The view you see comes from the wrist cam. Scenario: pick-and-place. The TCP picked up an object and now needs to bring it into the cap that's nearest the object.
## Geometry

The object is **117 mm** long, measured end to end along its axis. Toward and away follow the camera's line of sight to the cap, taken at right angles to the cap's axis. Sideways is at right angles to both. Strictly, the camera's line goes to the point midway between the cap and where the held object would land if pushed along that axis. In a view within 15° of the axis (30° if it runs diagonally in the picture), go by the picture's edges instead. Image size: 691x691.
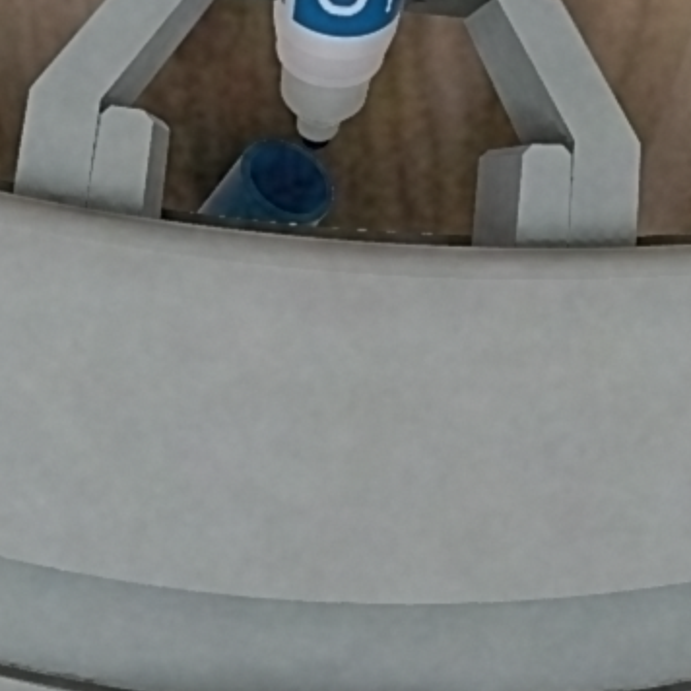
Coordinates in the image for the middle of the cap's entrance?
[288, 179]
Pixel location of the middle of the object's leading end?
[313, 149]
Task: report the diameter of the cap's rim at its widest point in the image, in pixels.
85 px
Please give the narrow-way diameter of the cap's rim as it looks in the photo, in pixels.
58 px
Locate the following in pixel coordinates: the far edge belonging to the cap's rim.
[306, 157]
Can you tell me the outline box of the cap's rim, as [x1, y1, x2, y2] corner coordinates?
[249, 145, 326, 213]
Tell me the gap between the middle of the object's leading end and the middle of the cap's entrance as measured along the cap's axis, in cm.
1.06 cm
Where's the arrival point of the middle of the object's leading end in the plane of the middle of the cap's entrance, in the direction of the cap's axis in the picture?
[283, 185]
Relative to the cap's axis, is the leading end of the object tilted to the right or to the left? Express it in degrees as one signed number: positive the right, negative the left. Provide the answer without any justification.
+17.7
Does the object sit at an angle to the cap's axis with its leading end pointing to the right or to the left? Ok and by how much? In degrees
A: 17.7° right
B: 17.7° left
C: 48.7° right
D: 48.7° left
A
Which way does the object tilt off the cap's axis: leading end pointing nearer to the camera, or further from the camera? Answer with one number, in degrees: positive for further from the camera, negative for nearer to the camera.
+13.9
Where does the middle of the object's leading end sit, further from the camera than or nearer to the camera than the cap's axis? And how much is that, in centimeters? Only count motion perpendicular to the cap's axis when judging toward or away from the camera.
nearer, 0.19 cm
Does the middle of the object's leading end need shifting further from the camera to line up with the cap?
yes
